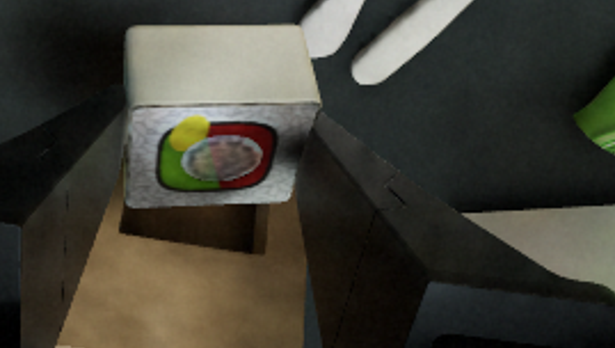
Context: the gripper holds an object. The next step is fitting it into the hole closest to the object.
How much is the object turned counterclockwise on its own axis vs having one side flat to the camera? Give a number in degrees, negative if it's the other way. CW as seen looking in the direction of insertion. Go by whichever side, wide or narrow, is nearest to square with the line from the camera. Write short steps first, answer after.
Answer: Across its leading end, its midline runs from (124, 167) to (280, 163)
Square to the camera, that would run from (125, 152) to (281, 178)
So it's rolled about 13° counterclockwise
Final answer: 13

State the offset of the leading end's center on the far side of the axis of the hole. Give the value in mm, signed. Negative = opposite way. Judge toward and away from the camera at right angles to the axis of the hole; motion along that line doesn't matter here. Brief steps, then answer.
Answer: Leading end at (203, 165), hole at (197, 201)
Gap along the axis ≈ 32.2 mm
Pushed straight in, it lands at (188, 208)
Its miss has a component of 9.3 px towards the camera
Scale that way ≈ 3.63 px/mm
Offset = 9.3 / 3.63 = 2.6 mm
Final answer: -2.6

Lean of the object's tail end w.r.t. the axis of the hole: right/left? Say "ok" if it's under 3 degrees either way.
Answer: Left

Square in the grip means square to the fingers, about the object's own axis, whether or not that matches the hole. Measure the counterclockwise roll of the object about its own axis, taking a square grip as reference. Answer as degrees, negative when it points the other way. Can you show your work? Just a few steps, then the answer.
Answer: Across its leading end, its midline runs from (124, 167) to (280, 163)
Square in the fingers, that would run from (124, 155) to (281, 175)
So it's rolled about 10° counterclockwise
Final answer: 10

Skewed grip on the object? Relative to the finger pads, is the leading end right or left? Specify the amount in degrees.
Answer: Right, 1 degree

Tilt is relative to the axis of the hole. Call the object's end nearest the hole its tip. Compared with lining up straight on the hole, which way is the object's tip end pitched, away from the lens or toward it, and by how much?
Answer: Toward the lens, 12°

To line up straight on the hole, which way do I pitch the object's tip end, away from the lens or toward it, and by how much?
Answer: Away from the lens, 12°

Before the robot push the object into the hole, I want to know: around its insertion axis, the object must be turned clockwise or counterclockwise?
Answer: Clockwise

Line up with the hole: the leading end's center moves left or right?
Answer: Right

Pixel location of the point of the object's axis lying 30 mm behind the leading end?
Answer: (216, 82)

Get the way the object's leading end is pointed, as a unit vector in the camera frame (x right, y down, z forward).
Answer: [-0.07, 0.69, 0.72]

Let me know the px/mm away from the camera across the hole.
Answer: 3.6

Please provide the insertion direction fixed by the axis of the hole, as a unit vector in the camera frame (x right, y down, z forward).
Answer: [-0.11, 0.51, 0.86]

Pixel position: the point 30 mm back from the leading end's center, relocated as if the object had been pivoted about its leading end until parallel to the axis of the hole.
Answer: (221, 112)

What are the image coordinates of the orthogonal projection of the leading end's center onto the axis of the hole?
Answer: (213, 158)
